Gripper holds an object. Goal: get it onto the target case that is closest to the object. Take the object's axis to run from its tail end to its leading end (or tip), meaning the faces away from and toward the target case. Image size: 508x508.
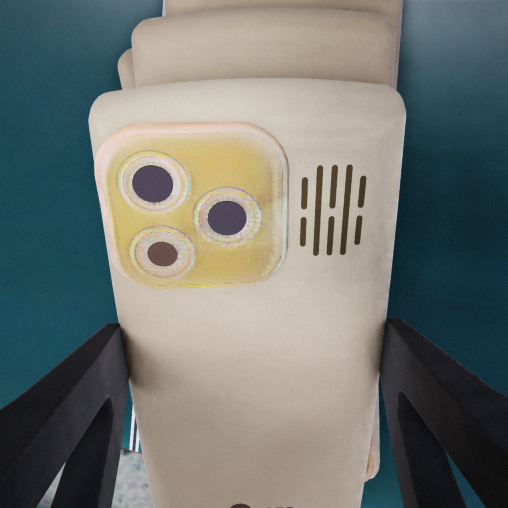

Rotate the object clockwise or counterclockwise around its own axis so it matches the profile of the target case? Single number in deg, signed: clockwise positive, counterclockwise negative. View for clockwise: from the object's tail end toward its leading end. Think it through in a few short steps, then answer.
Across its leading end, its midline runs from [131, 385] to [376, 377]
Matched to the target case, that would run from [132, 387] to [376, 374]
So it's rolled about 2° clockwise
Answer: -2
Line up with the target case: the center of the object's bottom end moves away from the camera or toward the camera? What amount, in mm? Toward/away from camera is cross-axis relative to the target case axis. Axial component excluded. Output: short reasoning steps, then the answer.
Leading end at [254, 381], target case at [262, 317]
Gap along the axis ≈ 14.3 mm
Pushed straight on, it lands at [262, 344]
Its miss has a component of 26.2 px away from the camera
Scale that way ≈ 3.35 px/mm
Offset = 26.2 / 3.35 = 7.8 mm
Answer: toward, 7.8 mm
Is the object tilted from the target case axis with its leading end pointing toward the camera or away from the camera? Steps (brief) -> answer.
Leading end at [254, 381]
10 mm back along its center line: [255, 416]
If it were straight, that would be at [247, 411]
The difference has a component of 2.9 px away from the camera
At about 3.57 px/mm, that's 2.9 / 3.57 = 0.8 mm
Its tail end leans asin(0.8 / 10) = 5° that way, so its leading end points toward the camera
Answer: toward
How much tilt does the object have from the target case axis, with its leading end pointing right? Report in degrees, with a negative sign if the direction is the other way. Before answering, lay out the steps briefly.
Leading end at [254, 381]
10 mm back along its center line: [255, 416]
If it were straight, that would be at [247, 411]
The difference has a component of 8.7 px right
At about 4.73 px/mm, that's 8.7 / 4.73 = 1.8 mm
Its tail end leans asin(1.8 / 10) = 10° that way, so its leading end points left
Answer: -10
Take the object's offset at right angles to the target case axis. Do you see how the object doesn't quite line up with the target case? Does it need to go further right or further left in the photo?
It needs to go further left.
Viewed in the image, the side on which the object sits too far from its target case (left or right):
Right
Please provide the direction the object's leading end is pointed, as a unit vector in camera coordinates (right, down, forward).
[-0.02, -0.55, 0.84]
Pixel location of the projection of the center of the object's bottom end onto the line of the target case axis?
[253, 352]
